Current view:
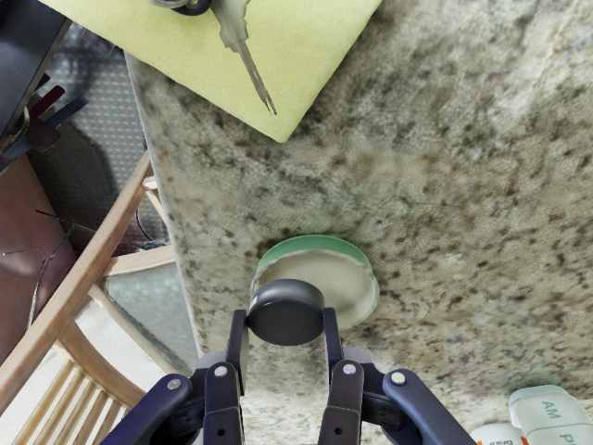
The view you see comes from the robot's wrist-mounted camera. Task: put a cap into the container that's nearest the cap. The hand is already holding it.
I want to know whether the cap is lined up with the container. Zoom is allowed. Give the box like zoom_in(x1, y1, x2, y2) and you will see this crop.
zoom_in(130, 150, 410, 430)
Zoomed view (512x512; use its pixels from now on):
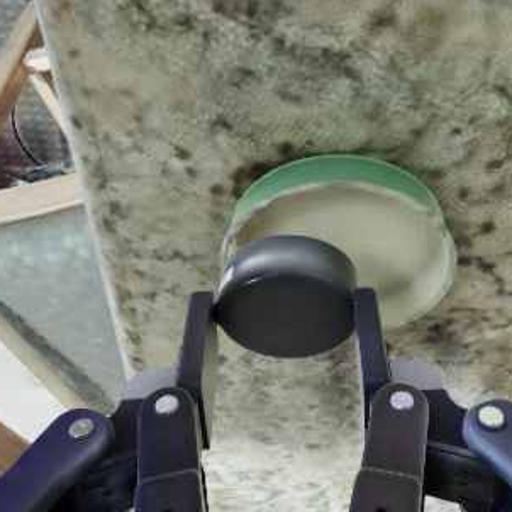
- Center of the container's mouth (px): (338, 269)
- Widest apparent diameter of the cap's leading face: 137 px
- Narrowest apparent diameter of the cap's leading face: 87 px
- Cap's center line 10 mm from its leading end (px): (288, 308)
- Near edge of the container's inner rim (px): (342, 189)
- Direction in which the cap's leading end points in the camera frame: [0.01, -0.63, 0.78]
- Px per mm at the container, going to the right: 3.2
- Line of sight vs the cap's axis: 52 degrees
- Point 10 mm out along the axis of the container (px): (338, 295)
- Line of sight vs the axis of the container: 51 degrees
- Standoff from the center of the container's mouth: 12.2 mm
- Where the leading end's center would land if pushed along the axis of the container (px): (291, 248)
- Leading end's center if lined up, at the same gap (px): (338, 301)

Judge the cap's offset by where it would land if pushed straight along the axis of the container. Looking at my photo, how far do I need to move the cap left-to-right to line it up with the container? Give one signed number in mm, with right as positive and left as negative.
+14.5 mm

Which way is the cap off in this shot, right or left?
It's off to the left.

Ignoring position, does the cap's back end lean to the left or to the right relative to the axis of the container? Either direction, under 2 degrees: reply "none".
none

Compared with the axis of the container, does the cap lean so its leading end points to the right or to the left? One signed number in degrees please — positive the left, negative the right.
1

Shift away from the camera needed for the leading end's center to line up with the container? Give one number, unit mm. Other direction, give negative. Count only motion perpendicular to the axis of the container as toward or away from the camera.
9.6

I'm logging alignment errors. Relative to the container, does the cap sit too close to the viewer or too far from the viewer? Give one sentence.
It sits too close to the viewer.
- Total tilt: 1 degree
